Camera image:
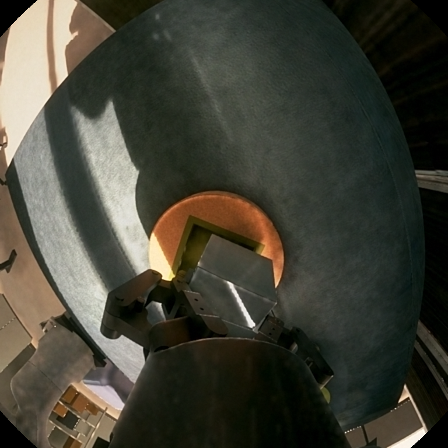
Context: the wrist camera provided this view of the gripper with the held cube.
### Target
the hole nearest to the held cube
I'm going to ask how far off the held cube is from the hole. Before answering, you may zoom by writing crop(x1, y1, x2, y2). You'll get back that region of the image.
crop(110, 170, 310, 370)
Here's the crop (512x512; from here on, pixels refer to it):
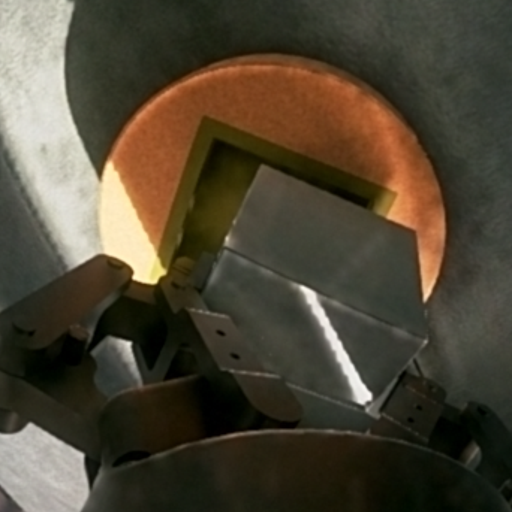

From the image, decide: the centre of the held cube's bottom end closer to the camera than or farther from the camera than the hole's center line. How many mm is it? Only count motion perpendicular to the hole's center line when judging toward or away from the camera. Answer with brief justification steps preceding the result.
Leading end at (305, 265), hole at (263, 242)
Gap along the axis ≈ 8.7 mm
Pushed straight in, it lands at (307, 255)
Its miss has a component of 2.6 px farther from the camera
Scale that way ≈ 1.98 px/mm
Offset = 2.6 / 1.98 = 1.3 mm
Answer: 1.3 mm farther

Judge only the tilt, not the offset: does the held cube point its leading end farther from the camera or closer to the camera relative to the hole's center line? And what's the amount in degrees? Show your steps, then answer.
If it were straight, the held cube would be seen about 29° from end-on
It's seen about 31° from end-on
Its tail end leans 31 - 29 = 2° farther from the camera, so its leading end points closer to the camera
Answer: 2° closer

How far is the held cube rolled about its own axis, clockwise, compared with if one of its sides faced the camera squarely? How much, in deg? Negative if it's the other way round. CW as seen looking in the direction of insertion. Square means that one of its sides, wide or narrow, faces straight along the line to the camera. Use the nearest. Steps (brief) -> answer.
Across its leading end, its midline runs from (231, 232) to (378, 294)
Square to the camera, that would run from (226, 252) to (385, 276)
So it's rolled about 17° clockwise
Answer: 17

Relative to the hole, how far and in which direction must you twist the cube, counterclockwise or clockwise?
Twist it 2° counterclockwise.

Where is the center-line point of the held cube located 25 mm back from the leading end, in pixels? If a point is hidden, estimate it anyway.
(300, 297)

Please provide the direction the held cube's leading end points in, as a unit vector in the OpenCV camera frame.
[0.10, -0.28, 0.95]

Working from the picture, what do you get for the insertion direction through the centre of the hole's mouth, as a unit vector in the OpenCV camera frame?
[0.10, -0.26, 0.96]

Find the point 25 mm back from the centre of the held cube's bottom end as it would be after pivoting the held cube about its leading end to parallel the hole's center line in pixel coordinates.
(300, 296)
